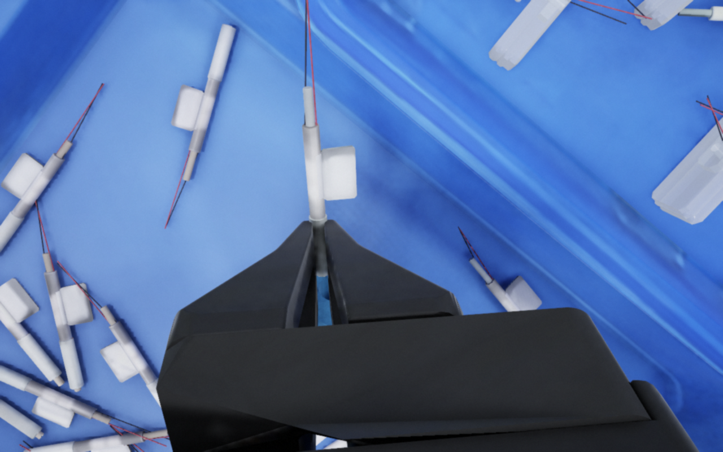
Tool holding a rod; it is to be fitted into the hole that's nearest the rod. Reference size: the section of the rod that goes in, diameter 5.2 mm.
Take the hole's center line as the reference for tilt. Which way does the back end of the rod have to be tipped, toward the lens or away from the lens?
Toward the lens
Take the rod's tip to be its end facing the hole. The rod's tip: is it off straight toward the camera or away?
Toward, by 13°.
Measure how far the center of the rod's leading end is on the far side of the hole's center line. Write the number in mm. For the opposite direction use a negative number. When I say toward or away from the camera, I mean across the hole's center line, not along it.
-3.4
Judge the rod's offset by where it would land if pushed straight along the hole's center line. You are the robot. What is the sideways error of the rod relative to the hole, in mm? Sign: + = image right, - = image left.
-3.9 mm
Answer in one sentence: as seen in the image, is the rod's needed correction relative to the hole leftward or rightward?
Its needed correction is rightward.
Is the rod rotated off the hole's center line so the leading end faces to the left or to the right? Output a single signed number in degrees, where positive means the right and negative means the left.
0
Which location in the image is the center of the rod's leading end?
(322, 272)
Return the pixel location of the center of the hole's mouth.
(335, 287)
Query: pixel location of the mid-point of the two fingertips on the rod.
(319, 238)
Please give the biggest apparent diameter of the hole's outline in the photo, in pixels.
34 px
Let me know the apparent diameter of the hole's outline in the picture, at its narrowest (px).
26 px
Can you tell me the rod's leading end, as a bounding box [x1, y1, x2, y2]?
[313, 267, 330, 277]
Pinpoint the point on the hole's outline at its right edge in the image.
(352, 286)
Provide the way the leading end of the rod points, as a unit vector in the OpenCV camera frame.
[0.03, 0.85, 0.53]
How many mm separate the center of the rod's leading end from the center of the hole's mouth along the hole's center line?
11.8 mm
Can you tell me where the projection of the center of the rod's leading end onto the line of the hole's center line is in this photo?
(334, 263)
